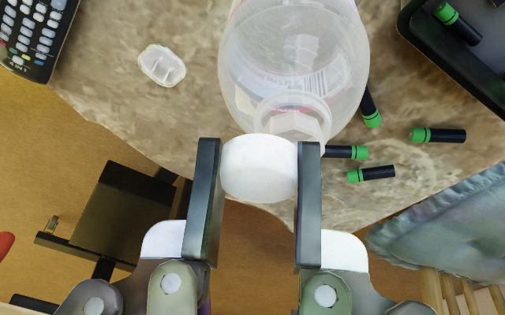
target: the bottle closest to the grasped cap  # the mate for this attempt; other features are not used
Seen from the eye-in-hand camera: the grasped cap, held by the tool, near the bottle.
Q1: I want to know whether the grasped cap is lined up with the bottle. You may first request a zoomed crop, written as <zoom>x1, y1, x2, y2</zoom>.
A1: <zoom>140, 60, 360, 280</zoom>
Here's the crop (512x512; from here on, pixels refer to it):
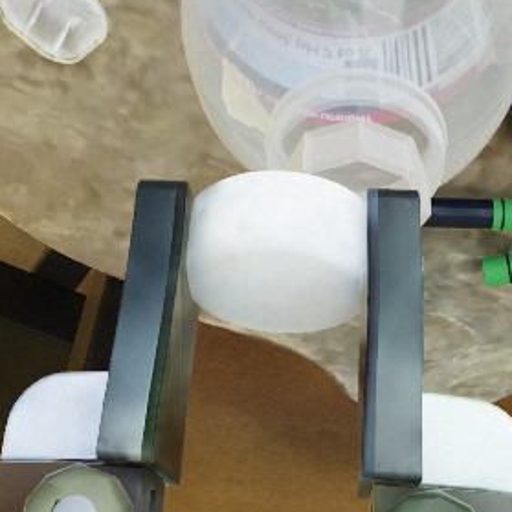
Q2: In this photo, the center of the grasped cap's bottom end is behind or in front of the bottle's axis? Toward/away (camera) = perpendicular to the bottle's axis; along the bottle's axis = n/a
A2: behind
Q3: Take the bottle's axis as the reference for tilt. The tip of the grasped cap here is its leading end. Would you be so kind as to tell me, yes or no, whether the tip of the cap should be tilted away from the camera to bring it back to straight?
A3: Yes
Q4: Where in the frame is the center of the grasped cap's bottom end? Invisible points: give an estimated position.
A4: (282, 226)
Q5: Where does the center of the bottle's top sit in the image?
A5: (354, 210)
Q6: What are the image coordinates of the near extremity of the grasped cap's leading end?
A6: (280, 169)
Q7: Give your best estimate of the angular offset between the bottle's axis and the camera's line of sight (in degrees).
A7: 44
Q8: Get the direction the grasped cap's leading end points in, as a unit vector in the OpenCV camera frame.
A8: [0.08, -0.83, 0.55]
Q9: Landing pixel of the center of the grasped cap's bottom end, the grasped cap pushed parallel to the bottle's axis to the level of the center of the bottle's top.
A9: (283, 211)
